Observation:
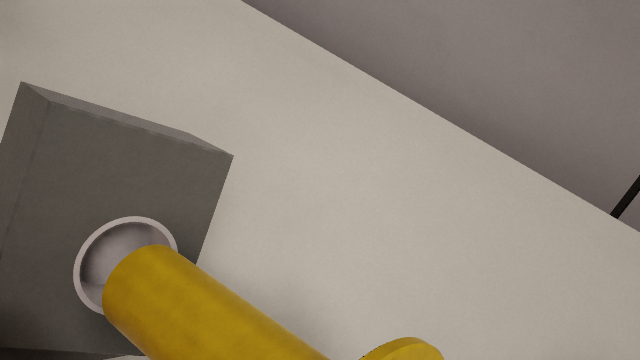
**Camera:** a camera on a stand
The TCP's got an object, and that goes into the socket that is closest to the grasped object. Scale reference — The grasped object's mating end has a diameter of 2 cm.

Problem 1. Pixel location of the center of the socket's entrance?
(128, 267)
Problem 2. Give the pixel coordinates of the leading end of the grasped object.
(142, 285)
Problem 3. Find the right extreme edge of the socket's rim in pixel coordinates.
(172, 255)
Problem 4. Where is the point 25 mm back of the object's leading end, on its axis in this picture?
(213, 341)
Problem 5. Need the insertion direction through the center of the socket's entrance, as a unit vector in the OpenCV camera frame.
[-0.57, -0.26, 0.78]
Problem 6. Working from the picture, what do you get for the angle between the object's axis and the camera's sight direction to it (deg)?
44 degrees
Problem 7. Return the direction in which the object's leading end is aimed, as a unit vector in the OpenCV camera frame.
[-0.71, -0.33, 0.62]
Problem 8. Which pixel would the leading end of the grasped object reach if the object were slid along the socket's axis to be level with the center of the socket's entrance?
(129, 270)
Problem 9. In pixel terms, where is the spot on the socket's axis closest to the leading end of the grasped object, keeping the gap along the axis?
(141, 281)
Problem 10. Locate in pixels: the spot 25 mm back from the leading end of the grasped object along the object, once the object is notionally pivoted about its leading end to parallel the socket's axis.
(190, 337)
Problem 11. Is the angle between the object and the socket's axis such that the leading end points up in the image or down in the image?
Up
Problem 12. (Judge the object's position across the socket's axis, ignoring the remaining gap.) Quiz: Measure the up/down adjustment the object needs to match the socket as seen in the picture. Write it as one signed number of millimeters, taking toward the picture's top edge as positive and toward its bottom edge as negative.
+1 mm
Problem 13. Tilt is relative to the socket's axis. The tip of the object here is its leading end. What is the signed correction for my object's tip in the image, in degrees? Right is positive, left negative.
11°
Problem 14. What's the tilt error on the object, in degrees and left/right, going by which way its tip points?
11° left
